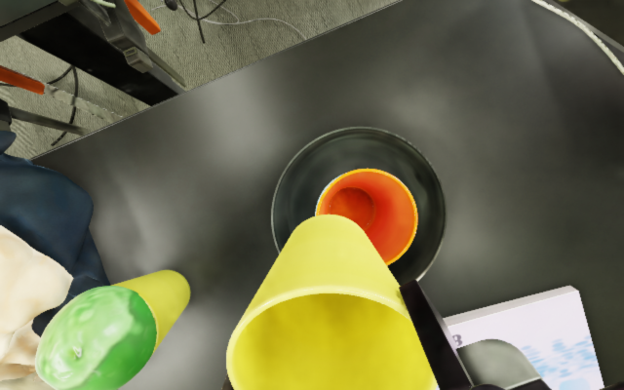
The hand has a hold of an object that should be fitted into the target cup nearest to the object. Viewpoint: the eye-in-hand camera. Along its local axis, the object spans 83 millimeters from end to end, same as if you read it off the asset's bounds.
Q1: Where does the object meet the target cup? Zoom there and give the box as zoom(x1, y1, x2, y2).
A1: zoom(220, 30, 580, 390)
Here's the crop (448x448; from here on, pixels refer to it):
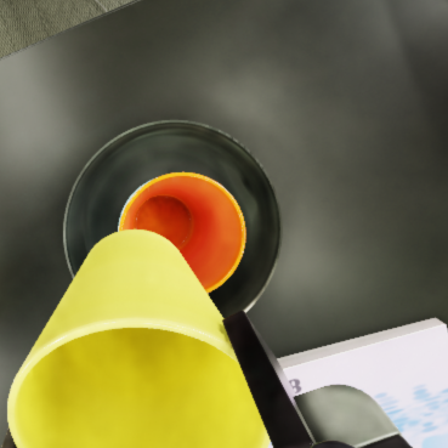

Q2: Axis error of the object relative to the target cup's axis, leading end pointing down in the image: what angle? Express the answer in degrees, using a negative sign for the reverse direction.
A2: -18

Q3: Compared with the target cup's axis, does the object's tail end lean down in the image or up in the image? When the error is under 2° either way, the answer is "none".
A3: down

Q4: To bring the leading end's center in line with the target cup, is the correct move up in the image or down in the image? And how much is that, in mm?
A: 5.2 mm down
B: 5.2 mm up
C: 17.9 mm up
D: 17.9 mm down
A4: C

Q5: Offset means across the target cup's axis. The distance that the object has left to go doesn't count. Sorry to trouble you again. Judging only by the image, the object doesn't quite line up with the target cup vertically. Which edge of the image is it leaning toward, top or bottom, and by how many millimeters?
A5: Bottom, 17.9 mm

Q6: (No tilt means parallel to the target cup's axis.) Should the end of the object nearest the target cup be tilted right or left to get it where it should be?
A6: left

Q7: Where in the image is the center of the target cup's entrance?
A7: [182, 236]

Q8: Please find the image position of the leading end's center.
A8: [134, 274]

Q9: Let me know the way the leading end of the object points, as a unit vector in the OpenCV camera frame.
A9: [0.05, -0.34, 0.94]

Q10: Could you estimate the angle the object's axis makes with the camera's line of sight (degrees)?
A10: 32

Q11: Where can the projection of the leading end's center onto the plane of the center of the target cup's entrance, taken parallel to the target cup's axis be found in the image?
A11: [132, 265]

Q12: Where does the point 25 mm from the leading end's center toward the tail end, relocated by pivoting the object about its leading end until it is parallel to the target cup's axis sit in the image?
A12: [137, 287]

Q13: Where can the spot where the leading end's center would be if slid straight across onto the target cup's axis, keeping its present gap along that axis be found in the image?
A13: [191, 241]

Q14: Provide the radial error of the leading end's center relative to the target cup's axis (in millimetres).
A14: 35.4
